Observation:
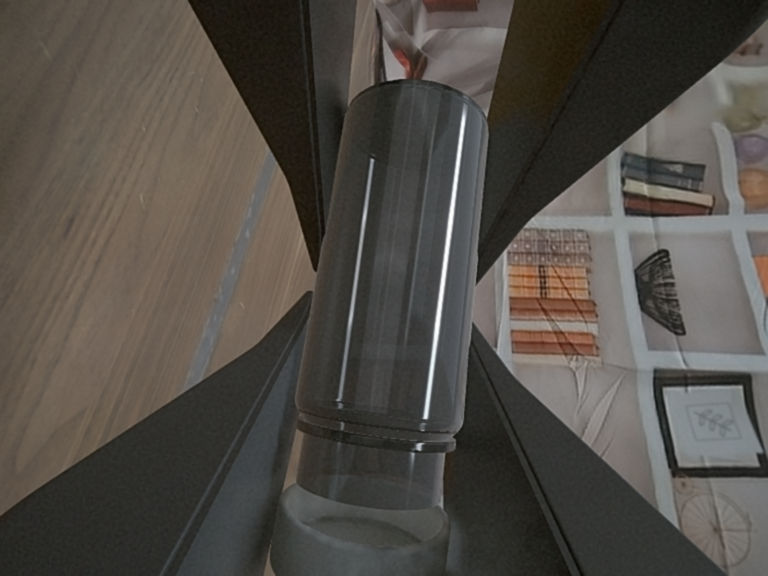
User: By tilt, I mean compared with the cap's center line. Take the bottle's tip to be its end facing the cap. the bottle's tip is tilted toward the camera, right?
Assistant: yes
